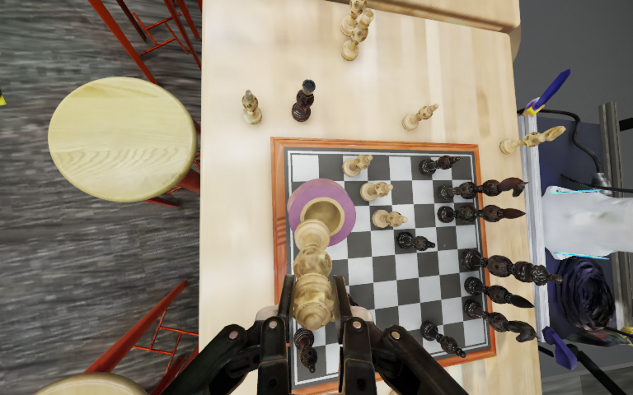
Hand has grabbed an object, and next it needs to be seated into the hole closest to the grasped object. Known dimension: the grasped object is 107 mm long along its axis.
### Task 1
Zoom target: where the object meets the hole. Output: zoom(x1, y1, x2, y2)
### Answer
zoom(200, 150, 430, 380)
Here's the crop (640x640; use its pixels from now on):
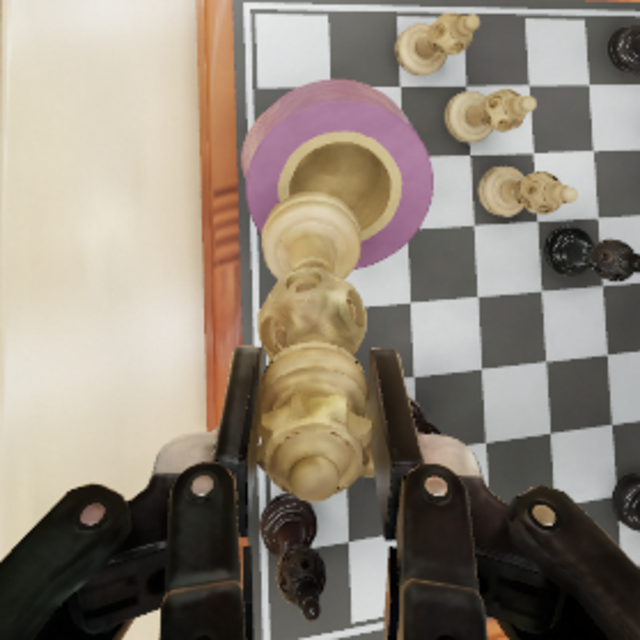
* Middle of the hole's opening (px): [340, 190]
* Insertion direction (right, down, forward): [-0.07, -0.33, 0.94]
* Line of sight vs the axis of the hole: 26 degrees
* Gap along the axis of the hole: 21 mm
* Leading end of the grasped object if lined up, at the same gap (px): [346, 214]
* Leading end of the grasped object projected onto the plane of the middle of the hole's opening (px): [309, 211]
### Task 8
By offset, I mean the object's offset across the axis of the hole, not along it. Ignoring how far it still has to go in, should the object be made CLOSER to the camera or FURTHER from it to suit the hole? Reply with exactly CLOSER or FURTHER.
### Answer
CLOSER
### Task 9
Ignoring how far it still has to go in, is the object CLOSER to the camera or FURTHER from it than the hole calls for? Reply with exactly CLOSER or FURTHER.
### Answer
FURTHER
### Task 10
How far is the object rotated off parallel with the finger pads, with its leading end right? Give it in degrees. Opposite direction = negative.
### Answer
-1
